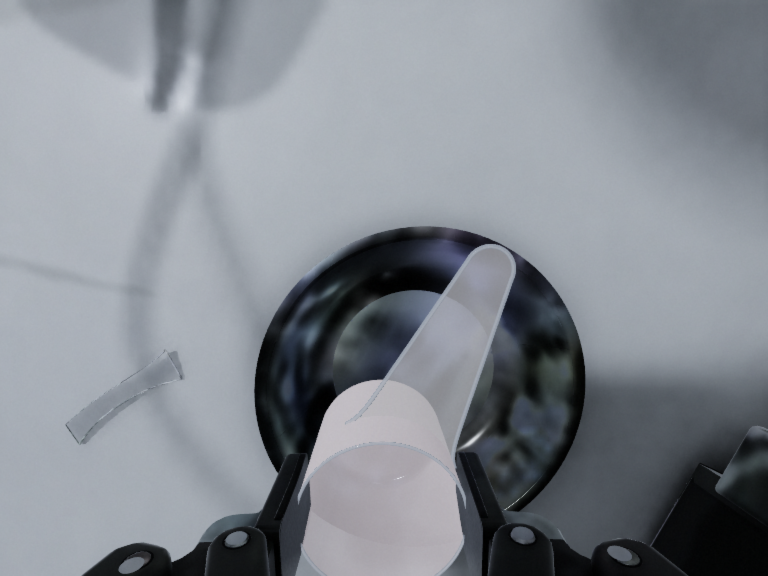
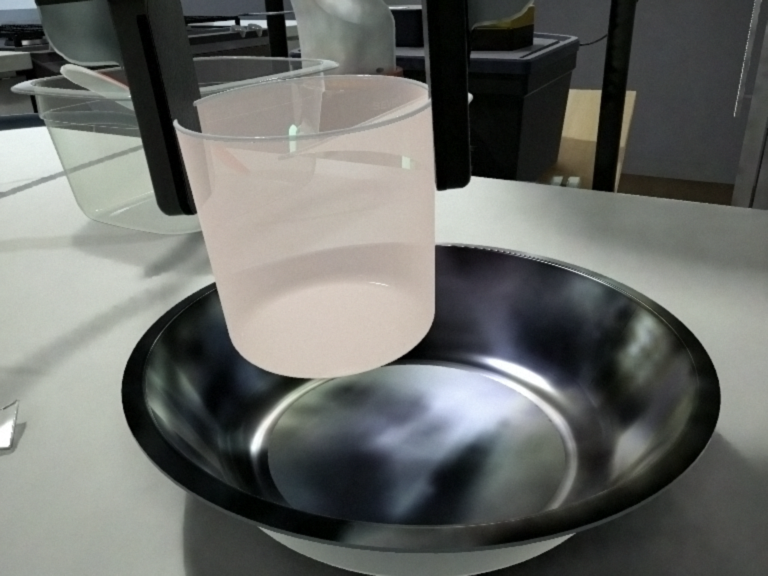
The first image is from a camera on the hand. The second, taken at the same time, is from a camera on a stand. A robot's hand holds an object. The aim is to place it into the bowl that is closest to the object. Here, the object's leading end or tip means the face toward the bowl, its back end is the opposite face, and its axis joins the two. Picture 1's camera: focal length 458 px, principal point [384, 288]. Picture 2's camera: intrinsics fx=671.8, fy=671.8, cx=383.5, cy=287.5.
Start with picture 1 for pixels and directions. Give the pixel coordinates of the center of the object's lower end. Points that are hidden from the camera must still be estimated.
[380, 431]
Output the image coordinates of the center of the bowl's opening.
[424, 394]
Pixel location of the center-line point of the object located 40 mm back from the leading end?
[381, 502]
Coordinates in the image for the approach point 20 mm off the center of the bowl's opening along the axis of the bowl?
[433, 415]
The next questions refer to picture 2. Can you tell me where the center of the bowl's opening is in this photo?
[415, 336]
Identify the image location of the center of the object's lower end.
[333, 324]
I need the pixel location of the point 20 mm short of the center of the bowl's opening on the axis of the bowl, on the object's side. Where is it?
[414, 258]
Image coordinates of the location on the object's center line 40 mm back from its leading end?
[310, 144]
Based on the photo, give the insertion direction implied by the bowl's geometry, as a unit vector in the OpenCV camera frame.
[0.02, 0.91, 0.41]
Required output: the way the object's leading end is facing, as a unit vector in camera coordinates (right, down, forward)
[0.07, 0.88, 0.47]
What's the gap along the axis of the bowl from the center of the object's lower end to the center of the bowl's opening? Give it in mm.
9.0 mm
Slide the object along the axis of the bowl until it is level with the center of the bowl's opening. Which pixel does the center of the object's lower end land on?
[335, 360]
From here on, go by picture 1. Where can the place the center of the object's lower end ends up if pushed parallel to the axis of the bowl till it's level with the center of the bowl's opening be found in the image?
[379, 421]
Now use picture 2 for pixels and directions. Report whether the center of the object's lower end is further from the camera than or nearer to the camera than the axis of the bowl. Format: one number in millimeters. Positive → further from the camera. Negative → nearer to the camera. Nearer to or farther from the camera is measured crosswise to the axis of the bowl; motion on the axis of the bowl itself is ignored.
-10.1
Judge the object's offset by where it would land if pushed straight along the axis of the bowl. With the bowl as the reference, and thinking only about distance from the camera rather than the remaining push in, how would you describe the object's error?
Closer to the camera than the target
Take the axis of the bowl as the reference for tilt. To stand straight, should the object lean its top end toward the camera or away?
away
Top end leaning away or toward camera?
toward
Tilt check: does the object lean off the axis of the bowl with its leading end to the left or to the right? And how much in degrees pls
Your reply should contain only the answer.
right, 3°
